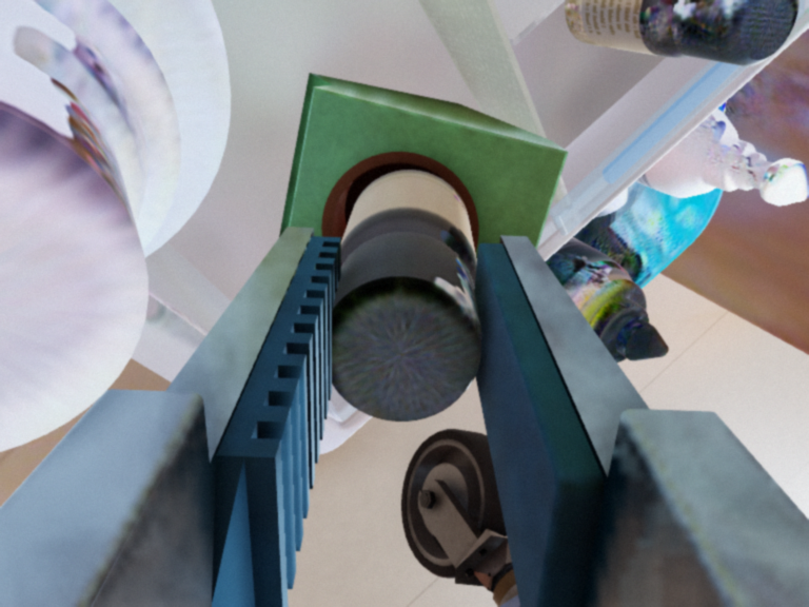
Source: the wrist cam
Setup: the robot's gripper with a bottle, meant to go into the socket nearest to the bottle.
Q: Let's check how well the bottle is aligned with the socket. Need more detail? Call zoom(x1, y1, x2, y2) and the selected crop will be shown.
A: zoom(190, 60, 530, 400)
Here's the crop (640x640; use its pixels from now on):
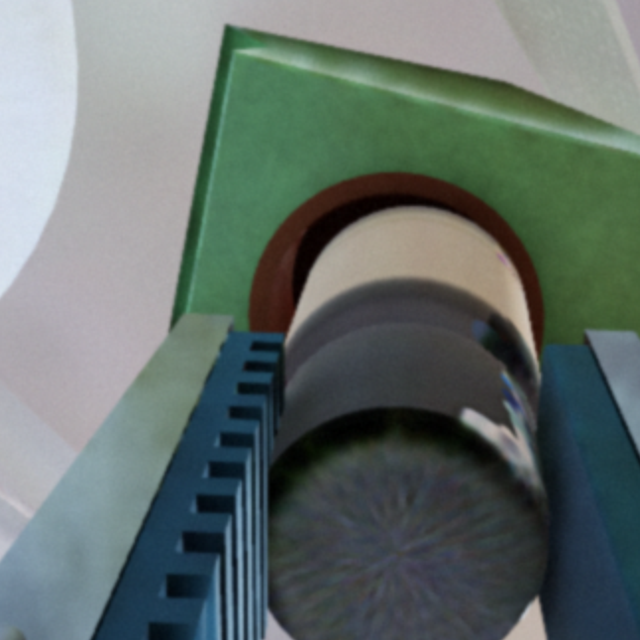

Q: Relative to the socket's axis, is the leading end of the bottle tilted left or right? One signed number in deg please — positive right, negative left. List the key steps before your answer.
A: Leading end at (413, 315)
50 mm back along its center line: (399, 504)
If it were straight, that would be at (376, 478)
The difference has a component of 23.4 px right
At about 14.23 px/mm, that's 23.4 / 14.23 = 1.6 mm
Its back end leans asin(1.6 / 50) = 2° that way, so its leading end points left
Final answer: -2

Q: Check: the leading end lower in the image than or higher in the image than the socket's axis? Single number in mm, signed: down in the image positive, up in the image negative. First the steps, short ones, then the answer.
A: Leading end at (413, 315), socket at (395, 323)
Gap along the axis ≈ 2.8 mm
Pushed straight in, it lands at (415, 309)
Its miss has a component of 13.8 px up in the image
Scale that way ≈ 8.81 px/mm
Offset = 13.8 / 8.81 = 1.6 mm
Final answer: -1.6

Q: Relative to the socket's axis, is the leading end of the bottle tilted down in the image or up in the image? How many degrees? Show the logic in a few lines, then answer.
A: Leading end at (413, 315)
50 mm back along its center line: (399, 504)
If it were straight, that would be at (376, 478)
The difference has a component of 25.5 px down in the image
At about 13.28 px/mm, that's 25.5 / 13.28 = 1.9 mm
Its back end leans asin(1.9 / 50) = 2° that way, so its leading end points up in the image
Final answer: Up, 2°
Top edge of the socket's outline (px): (395, 193)
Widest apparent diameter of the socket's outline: 257 px
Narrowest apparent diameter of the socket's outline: 249 px
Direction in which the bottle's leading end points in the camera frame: [0.03, -0.38, 0.93]
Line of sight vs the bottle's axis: 15°
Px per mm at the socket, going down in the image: 8.8
